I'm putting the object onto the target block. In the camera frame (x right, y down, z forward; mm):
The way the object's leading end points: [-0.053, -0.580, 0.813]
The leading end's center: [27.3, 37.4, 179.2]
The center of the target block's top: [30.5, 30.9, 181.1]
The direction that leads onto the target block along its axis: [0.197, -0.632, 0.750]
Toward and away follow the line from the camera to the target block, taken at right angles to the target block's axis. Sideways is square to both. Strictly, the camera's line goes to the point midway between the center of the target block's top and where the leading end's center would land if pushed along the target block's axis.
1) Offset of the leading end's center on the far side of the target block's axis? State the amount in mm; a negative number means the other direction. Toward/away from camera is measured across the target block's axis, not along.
3.6

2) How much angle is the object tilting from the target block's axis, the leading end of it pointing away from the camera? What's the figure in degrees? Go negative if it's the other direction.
4

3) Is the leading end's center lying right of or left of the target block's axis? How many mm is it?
Left, 2.2 mm

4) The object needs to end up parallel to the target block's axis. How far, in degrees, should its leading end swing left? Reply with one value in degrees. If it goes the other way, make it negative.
-15
